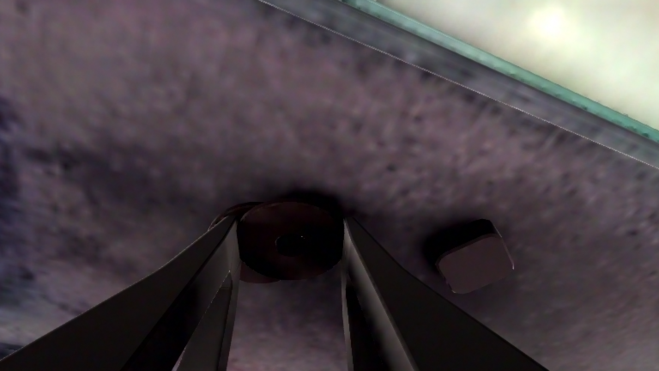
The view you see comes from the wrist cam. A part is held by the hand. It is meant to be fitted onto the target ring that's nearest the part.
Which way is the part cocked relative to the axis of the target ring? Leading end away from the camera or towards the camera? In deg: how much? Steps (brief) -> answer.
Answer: If it were straight, the part would be seen about 41° from end-on
It's seen about 47° from end-on
Its tail end leans 47 - 41 = 6° away from the camera, so its leading end points towards the camera
Final answer: Towards, 6°
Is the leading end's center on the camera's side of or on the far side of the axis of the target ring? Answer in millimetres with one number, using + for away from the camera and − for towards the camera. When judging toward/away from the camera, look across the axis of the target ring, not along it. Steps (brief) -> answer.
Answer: Leading end at (291, 239), target ring at (259, 248)
Gap along the axis ≈ 4.3 mm
Pushed straight on, it lands at (291, 228)
Its miss has a component of 21.4 px towards the camera
Scale that way ≈ 2.75 px/mm
Offset = 21.4 / 2.75 = 7.8 mm
Final answer: -7.8
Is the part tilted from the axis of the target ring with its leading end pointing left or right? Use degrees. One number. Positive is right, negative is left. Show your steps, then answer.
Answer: Leading end at (291, 239)
10 mm back along its center line: (290, 269)
If it were straight, that would be at (290, 266)
The difference has a component of 0.1 px left
At about 4.13 px/mm, that's 0.1 / 4.13 = 0.0 mm
Its tail end leans asin(0.0 / 10) = 0° that way
Final answer: 0
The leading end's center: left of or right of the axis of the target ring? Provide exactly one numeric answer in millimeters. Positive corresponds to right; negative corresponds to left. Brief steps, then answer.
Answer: Leading end at (291, 239), target ring at (259, 248)
Gap along the axis ≈ 4.3 mm
Pushed straight on, it lands at (291, 228)
Its miss has a component of 30.8 px right
Scale that way ≈ 3.64 px/mm
Offset = 30.8 / 3.64 = 8.5 mm
Final answer: 8.5
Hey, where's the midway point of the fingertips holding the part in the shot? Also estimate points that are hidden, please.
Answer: (291, 234)
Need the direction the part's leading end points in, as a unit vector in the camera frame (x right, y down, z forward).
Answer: [-0.04, -0.63, 0.78]
